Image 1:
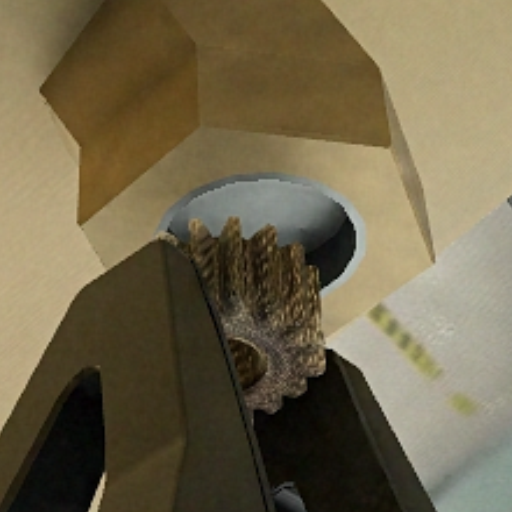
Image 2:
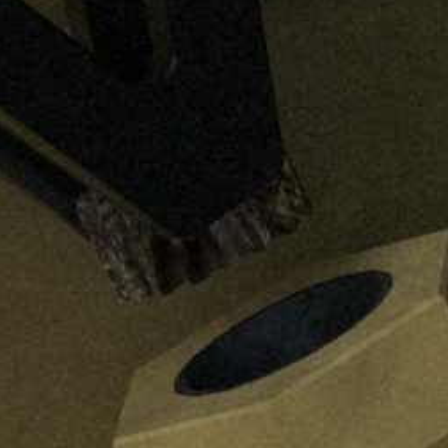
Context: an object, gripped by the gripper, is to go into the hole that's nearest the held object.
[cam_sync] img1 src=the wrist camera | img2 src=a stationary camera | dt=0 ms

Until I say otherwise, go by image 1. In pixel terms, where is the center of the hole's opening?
(259, 246)
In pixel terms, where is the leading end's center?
(220, 288)
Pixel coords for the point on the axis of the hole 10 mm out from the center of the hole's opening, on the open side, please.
(264, 316)
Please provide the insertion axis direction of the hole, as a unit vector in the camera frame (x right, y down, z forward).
[-0.01, -0.71, 0.71]
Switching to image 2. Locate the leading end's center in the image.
(216, 255)
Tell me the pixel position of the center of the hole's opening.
(283, 332)
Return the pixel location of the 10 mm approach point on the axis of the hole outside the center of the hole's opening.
(237, 244)
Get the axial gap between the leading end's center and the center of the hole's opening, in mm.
9 mm
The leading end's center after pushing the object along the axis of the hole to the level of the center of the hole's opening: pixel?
(256, 331)
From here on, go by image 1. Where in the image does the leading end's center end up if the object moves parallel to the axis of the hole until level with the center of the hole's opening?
(218, 227)
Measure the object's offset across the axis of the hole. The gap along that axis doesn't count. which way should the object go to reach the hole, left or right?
right
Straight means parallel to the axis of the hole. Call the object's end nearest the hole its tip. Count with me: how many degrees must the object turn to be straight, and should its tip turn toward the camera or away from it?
5.1 degrees, toward the camera.
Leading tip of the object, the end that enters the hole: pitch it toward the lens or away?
Toward the lens
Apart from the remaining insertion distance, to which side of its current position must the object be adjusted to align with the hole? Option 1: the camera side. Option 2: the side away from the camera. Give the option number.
2
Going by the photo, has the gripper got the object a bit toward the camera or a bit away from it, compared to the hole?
A bit toward the camera, 3 mm.
